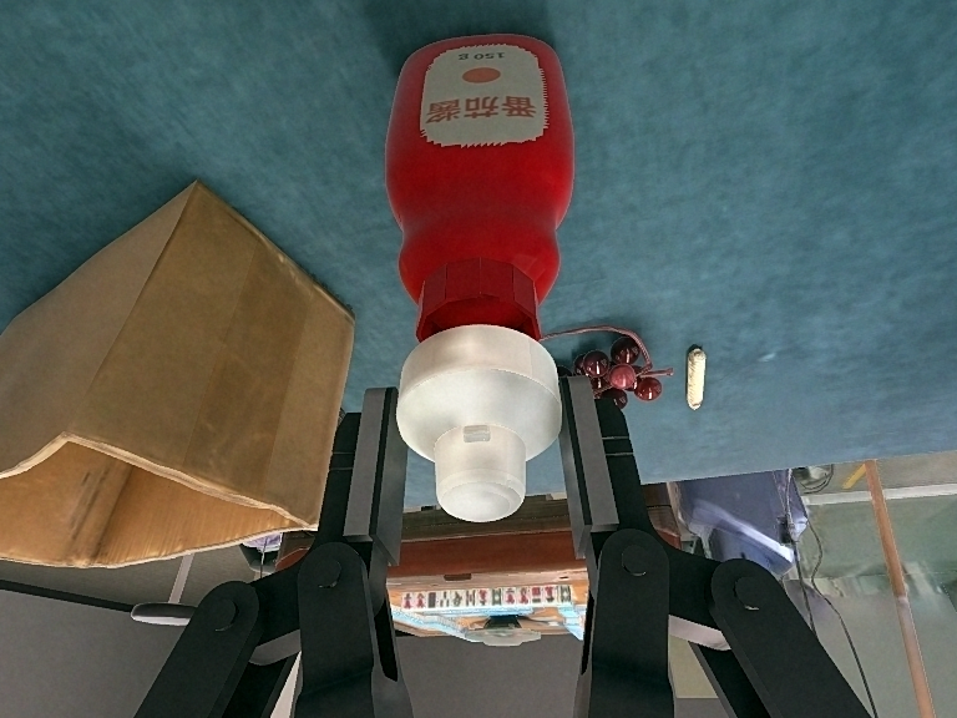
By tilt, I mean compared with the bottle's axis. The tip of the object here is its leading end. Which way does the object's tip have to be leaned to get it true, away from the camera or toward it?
Toward

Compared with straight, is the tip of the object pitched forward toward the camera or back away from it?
The tip is pitched back away from the camera.

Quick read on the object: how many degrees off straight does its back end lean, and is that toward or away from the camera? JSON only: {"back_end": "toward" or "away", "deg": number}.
{"back_end": "toward", "deg": 9}
